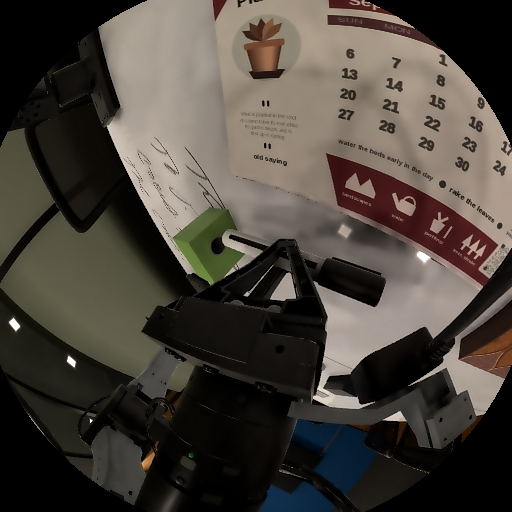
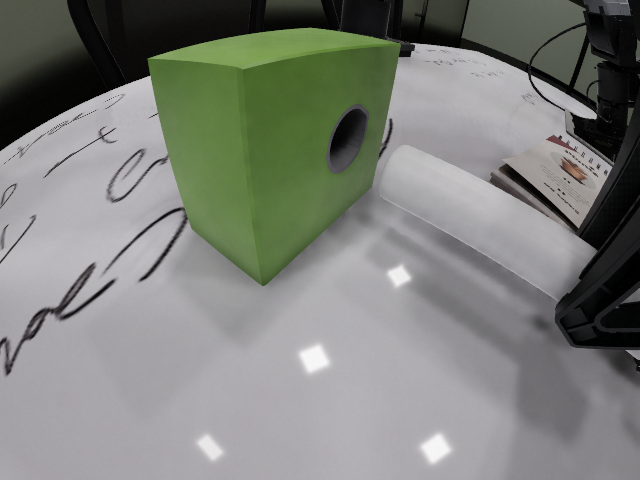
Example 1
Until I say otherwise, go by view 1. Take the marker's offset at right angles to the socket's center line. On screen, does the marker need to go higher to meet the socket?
No
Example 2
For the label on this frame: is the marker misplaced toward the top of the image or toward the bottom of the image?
Top
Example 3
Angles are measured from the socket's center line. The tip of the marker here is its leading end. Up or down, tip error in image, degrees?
Up 4°
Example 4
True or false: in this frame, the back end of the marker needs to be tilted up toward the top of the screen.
True
